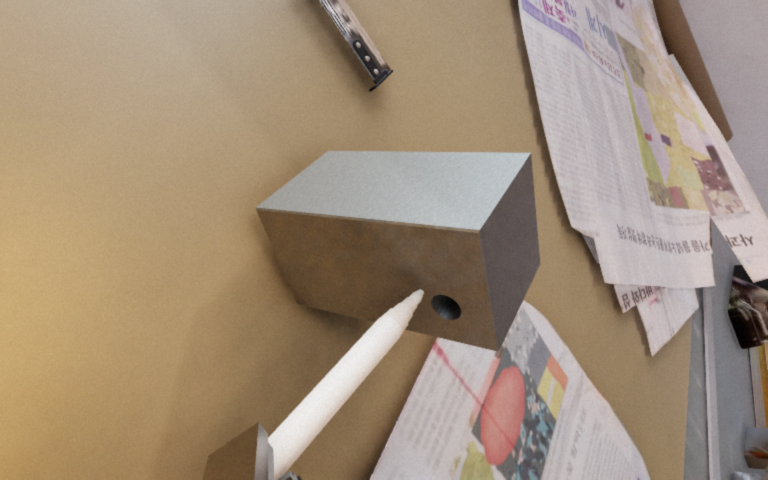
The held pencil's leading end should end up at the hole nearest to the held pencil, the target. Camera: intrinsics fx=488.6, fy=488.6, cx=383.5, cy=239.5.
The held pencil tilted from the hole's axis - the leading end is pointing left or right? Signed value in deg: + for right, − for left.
5
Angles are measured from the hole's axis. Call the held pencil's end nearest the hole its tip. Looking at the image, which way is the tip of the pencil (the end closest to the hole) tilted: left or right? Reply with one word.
right
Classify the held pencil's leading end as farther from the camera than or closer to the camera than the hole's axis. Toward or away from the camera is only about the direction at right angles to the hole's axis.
closer
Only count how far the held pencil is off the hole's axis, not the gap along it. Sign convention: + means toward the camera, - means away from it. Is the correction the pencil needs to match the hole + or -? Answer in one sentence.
The correction is -.
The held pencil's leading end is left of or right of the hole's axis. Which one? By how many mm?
left, 8.8 mm
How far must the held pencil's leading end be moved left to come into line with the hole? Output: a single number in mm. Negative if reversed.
-8.8
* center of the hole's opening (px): (445, 307)
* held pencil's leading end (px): (422, 290)
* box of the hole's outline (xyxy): [431, 294, 461, 319]
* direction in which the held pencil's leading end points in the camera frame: [0.57, -0.52, 0.63]
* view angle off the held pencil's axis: 52°
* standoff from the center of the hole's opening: 2.1 mm
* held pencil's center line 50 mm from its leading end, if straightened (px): (328, 423)
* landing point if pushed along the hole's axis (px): (425, 286)
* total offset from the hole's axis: 9.3 mm
